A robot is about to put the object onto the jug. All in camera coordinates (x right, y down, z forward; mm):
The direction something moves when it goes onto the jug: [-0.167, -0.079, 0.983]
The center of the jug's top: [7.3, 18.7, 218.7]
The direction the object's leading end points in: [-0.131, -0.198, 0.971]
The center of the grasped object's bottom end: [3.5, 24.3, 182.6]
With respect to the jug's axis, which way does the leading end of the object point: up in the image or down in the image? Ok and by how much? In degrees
up, 7°
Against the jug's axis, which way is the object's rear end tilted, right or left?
left
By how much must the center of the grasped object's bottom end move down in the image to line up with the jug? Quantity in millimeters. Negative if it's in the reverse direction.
-3
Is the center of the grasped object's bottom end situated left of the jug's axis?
yes
